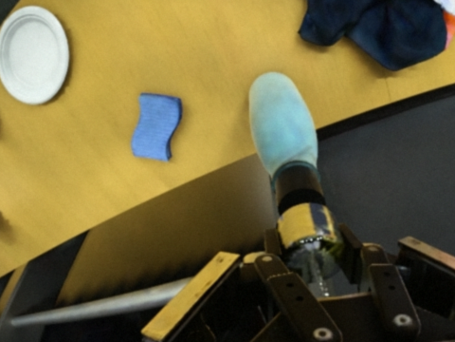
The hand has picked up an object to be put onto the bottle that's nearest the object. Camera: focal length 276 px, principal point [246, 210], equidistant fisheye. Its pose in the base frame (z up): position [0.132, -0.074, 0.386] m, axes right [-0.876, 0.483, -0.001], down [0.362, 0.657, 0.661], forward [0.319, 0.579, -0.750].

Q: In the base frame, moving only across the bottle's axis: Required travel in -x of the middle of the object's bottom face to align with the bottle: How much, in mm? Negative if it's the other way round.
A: 0
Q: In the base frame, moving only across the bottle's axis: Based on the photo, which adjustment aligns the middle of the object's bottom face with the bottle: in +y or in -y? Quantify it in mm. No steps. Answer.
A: 2 mm +y
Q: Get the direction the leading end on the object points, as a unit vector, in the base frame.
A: [0.01, 0.07, -1.00]
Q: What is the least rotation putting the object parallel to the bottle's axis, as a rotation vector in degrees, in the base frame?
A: [-4, 1, 0]
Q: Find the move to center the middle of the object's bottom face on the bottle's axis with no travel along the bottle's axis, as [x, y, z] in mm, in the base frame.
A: [0.1, 2.0, 0.0]
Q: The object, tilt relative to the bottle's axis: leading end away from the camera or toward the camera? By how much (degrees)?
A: 4 deg away
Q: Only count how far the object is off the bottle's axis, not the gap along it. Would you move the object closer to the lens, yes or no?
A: No
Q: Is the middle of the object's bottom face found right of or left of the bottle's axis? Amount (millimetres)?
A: 0 mm
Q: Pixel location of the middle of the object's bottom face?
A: [306, 227]
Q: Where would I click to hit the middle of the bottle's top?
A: [302, 207]
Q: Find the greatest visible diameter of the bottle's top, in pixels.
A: 48
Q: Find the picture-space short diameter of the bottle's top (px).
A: 36
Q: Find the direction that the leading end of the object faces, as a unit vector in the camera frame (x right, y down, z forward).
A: [0.02, -0.61, 0.79]
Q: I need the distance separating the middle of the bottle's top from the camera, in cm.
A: 19.1 cm
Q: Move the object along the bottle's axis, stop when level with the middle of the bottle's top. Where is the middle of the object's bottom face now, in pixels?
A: [301, 205]
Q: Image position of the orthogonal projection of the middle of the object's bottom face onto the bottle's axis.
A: [307, 229]
